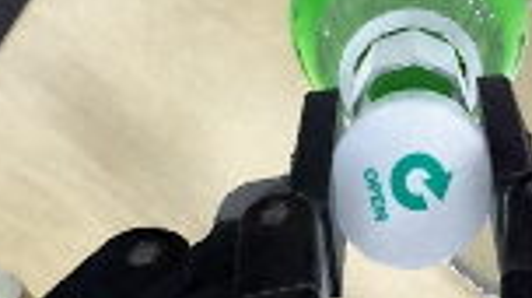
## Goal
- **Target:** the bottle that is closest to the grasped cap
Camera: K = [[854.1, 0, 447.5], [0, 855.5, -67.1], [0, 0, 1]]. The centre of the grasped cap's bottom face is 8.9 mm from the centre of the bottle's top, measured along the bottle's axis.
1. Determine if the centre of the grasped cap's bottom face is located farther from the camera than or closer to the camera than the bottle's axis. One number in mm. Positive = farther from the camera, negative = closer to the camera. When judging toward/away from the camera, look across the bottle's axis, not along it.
6.9
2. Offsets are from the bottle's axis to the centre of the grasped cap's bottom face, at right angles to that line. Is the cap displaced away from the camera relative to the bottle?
Yes
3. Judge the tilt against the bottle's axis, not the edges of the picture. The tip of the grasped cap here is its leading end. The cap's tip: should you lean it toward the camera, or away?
toward
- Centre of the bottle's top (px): (411, 113)
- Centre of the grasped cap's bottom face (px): (413, 165)
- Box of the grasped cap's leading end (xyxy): [338, 89, 488, 242]
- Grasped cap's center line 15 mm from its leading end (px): (412, 177)
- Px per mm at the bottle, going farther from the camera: 4.5
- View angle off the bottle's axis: 25 degrees
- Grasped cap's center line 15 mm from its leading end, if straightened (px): (414, 205)
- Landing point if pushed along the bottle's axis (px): (413, 143)
